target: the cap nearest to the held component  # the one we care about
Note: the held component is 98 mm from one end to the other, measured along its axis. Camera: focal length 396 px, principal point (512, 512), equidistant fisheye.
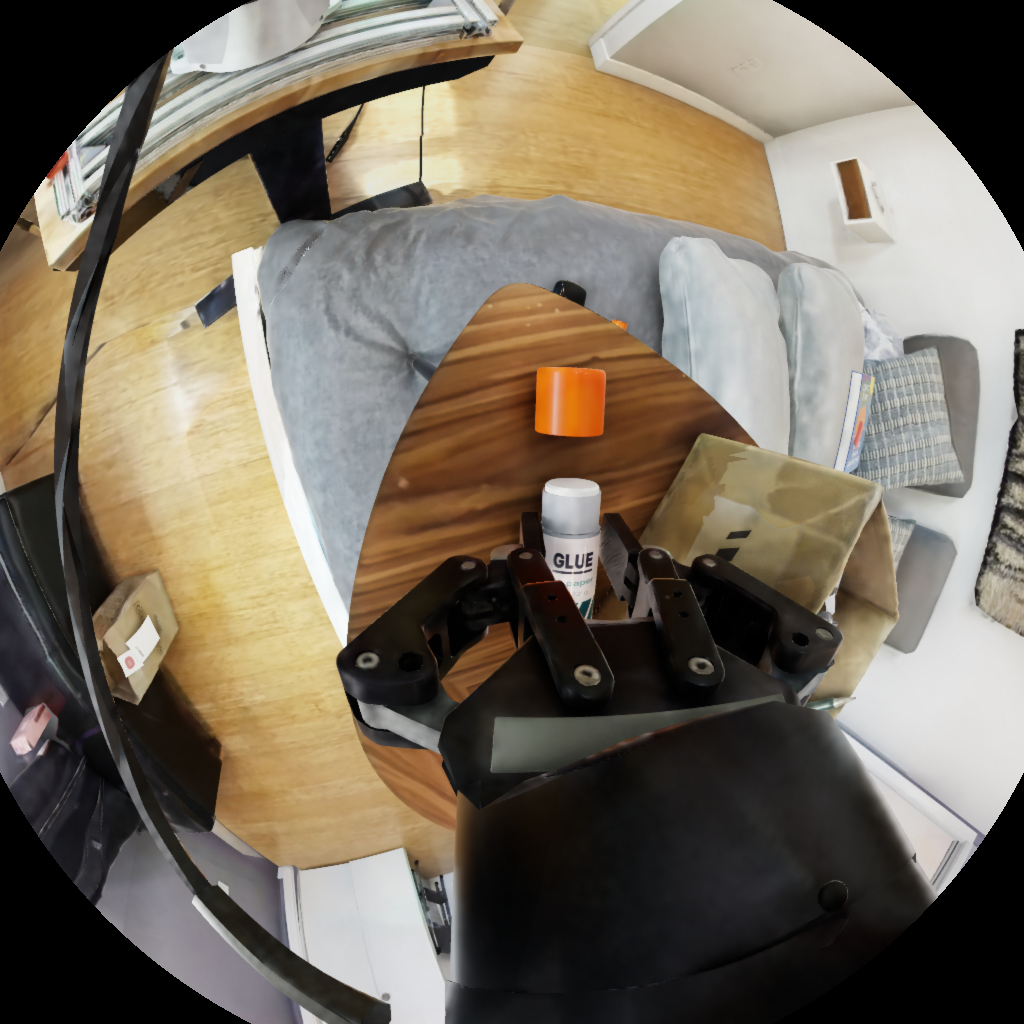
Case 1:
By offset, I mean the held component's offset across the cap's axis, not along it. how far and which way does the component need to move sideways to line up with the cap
2.4 mm left
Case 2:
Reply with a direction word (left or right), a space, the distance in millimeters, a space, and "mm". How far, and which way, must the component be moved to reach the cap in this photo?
left 2.4 mm
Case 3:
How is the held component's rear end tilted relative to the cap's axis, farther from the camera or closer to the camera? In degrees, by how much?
Closer, 2.4°
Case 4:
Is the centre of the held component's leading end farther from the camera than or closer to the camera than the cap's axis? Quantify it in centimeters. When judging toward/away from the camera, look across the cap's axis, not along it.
Can't tell exactly from this view: probably between 0.80 cm closer and 0.60 cm farther. I'd look again from closer, or from another side.
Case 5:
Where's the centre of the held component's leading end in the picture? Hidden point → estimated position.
(572, 482)
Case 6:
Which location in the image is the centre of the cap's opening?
(569, 431)
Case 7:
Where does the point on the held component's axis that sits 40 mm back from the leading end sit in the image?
(567, 571)
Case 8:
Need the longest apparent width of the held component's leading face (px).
54 px
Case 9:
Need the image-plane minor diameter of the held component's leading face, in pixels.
12 px
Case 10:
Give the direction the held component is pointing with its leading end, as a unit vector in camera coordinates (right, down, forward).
[0.01, -0.96, -0.29]
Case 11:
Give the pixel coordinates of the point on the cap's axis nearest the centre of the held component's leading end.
(566, 482)
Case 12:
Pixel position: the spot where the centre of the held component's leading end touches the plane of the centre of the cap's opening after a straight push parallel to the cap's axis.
(575, 431)
